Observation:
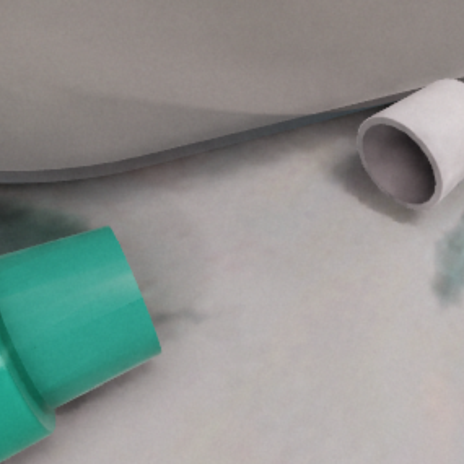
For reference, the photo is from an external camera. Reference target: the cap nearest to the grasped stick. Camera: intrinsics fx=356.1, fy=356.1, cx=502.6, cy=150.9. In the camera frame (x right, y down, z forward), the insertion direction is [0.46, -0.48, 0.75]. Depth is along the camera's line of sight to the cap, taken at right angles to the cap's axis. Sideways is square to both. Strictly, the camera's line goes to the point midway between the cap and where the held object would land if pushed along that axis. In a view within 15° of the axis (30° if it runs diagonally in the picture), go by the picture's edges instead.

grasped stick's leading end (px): (135, 289)
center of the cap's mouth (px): (397, 166)
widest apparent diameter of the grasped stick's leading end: 137 px
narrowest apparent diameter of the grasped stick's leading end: 10 px
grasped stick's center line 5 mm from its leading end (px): (82, 310)
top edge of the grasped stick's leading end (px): (108, 226)
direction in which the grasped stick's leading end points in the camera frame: [0.58, -0.25, 0.77]
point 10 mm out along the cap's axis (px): (363, 191)
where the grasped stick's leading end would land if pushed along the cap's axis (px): (364, 147)

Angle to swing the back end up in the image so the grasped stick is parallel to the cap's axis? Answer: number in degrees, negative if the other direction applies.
-15

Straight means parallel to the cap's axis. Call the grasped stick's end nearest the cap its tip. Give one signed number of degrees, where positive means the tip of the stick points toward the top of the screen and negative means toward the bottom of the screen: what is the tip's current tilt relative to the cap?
-15

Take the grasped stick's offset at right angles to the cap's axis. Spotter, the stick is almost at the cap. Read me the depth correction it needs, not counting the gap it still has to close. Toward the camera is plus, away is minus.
+6.2 mm

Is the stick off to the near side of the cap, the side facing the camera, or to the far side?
far
